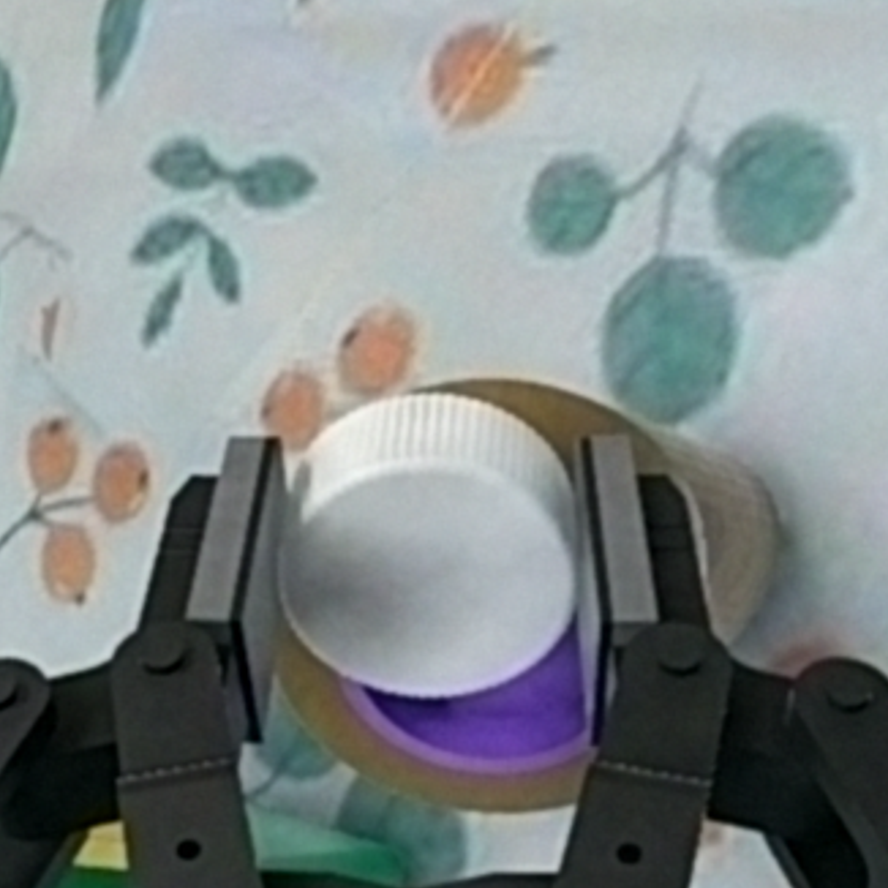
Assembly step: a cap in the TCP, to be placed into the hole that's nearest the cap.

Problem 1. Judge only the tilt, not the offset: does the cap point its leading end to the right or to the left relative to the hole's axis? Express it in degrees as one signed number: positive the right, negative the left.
-6
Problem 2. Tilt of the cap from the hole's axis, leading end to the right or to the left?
Left
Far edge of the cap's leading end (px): (413, 626)
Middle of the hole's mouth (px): (484, 663)
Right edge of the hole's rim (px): (616, 687)
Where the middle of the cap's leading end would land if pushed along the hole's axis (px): (433, 507)
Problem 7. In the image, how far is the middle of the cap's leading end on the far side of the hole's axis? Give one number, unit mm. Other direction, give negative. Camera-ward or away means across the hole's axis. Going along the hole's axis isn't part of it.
-27.5
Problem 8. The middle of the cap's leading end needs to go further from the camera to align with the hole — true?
Yes
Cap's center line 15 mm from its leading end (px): (428, 582)
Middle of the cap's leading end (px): (431, 516)
